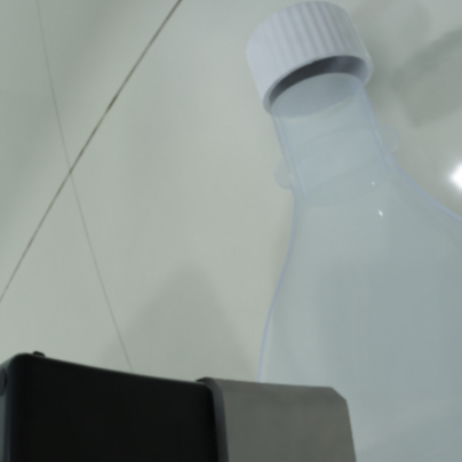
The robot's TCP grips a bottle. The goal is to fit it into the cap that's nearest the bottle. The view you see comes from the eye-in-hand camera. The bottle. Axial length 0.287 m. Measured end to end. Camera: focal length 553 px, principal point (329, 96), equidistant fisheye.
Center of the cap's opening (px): (319, 87)
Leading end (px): (317, 101)
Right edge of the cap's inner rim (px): (368, 67)
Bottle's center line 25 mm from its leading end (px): (347, 187)
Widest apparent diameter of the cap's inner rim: 107 px
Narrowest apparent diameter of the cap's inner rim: 48 px
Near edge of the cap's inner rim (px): (309, 62)
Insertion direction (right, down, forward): [-0.35, -0.83, 0.43]
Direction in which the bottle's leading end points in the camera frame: [-0.30, -0.83, 0.48]
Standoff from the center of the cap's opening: 1.9 mm
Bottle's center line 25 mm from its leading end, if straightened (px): (352, 187)
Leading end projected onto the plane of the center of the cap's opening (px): (315, 95)

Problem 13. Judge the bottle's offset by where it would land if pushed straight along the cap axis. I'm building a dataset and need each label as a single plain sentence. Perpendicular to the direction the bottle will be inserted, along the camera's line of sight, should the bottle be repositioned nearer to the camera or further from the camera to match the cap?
It should be repositioned nearer to the camera.

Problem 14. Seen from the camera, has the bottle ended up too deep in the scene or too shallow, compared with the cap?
Too deep

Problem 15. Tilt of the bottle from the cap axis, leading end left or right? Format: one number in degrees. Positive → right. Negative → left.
2

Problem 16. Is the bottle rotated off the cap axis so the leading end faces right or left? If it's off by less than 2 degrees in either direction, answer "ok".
Right

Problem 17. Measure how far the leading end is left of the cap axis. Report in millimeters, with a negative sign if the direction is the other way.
1.8

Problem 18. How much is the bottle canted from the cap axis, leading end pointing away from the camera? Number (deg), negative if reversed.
3

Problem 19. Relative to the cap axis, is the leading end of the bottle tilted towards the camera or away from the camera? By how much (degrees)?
3 degrees away
